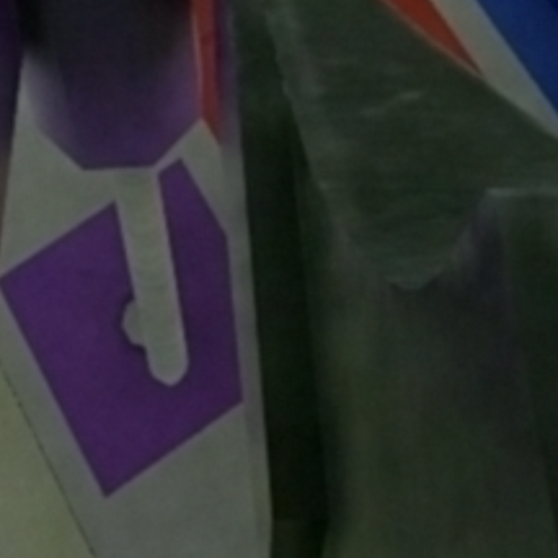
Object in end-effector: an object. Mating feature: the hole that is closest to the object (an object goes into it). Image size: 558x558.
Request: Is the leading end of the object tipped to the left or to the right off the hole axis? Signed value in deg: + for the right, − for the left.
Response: 1
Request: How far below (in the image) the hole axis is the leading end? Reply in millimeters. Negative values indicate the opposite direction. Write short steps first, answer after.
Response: Leading end at [170, 374], hole at [144, 320]
Gap along the axis ≈ 28.1 mm
Pushed straight in, it lands at [183, 379]
Its miss has a component of 59.6 px toward the bottom of the picture
Scale that way ≈ 7.44 px/mm
Offset = 59.6 / 7.44 = 8.0 mm
Answer: 8.0
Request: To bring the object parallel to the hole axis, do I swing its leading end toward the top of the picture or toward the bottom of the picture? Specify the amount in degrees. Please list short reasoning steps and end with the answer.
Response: Leading end at [170, 374]
50 mm back along its center line: [137, 190]
If it were straight, that would be at [138, 360]
The difference has a component of 172.7 px toward the top of the picture
At about 10.12 px/mm, that's 172.7 / 10.12 = 17.1 mm
Its rear end leans asin(17.1 / 50) = 20° that way, so its leading end points toward the bottom of the picture
Answer: 20° up
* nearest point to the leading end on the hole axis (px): [127, 307]
